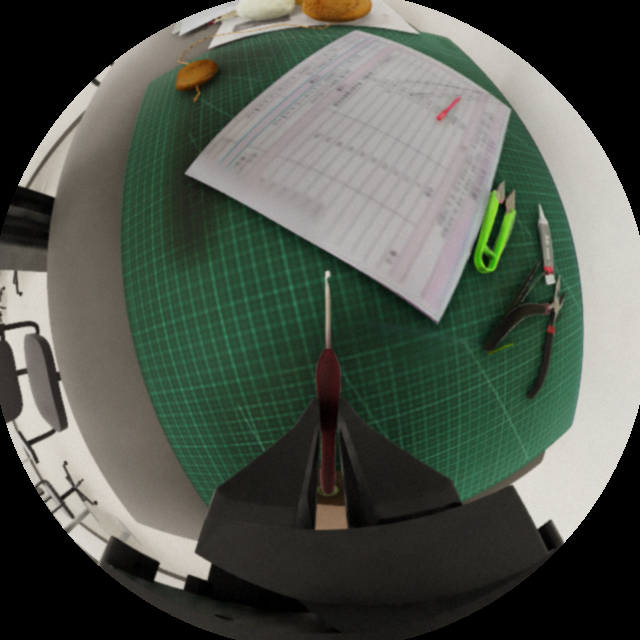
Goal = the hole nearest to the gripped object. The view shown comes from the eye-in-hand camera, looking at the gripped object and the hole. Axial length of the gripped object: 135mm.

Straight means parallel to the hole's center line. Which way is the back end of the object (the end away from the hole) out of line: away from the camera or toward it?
Toward it
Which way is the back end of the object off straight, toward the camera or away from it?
Toward the camera, by 4°.
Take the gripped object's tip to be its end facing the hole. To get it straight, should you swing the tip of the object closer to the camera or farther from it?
closer
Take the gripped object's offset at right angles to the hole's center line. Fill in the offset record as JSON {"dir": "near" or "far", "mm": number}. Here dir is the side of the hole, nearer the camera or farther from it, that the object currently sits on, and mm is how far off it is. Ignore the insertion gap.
{"dir": "near", "mm": 5.4}
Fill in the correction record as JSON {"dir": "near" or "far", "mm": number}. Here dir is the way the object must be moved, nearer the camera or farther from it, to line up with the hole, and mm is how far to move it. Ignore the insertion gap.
{"dir": "far", "mm": 5.4}
